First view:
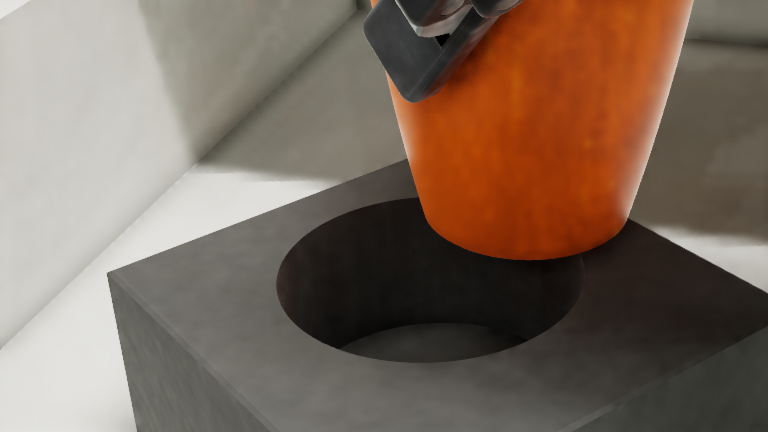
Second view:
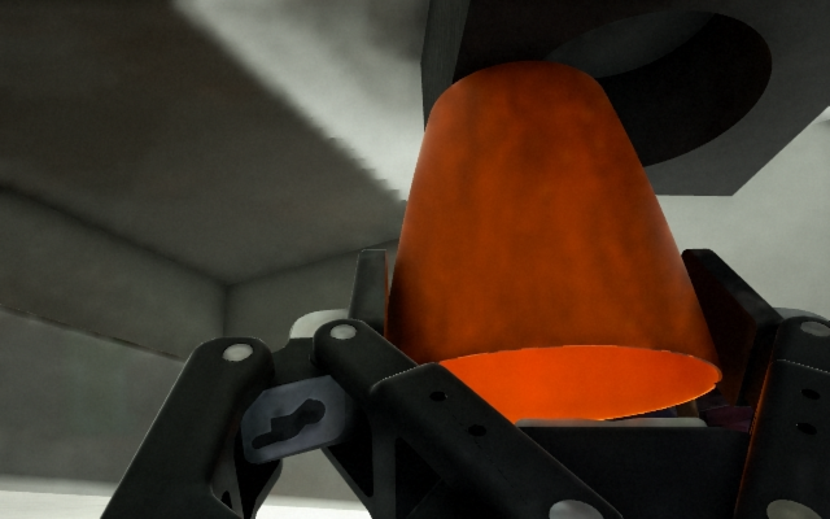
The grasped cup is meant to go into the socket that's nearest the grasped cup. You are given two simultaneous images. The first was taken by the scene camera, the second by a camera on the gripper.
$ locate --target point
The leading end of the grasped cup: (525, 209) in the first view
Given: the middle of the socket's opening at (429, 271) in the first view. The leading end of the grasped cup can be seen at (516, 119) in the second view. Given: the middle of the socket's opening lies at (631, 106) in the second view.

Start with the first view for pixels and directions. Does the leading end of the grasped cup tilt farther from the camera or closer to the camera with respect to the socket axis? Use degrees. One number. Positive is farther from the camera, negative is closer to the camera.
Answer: 0
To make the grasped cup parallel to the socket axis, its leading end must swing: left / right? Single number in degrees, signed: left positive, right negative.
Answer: -2
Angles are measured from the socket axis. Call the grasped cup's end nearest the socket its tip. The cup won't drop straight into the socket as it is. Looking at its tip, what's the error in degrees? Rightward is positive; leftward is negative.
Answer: -2°
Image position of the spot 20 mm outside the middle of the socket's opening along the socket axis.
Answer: (425, 197)
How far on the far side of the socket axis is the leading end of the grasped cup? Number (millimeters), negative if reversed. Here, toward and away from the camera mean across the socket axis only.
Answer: +23.6
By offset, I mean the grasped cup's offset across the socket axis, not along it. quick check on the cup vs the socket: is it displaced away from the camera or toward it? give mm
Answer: away from the camera, 23.6 mm
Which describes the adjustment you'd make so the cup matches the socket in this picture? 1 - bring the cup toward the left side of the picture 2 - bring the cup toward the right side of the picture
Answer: 1
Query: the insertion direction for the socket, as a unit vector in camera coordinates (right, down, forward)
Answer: [0.06, 0.87, 0.50]
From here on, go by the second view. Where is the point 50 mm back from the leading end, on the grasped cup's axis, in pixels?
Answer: (532, 280)
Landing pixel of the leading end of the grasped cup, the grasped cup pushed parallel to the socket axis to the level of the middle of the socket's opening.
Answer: (515, 112)
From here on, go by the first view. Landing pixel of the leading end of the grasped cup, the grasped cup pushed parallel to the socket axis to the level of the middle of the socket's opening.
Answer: (525, 218)
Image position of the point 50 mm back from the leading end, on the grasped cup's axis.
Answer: (529, 20)
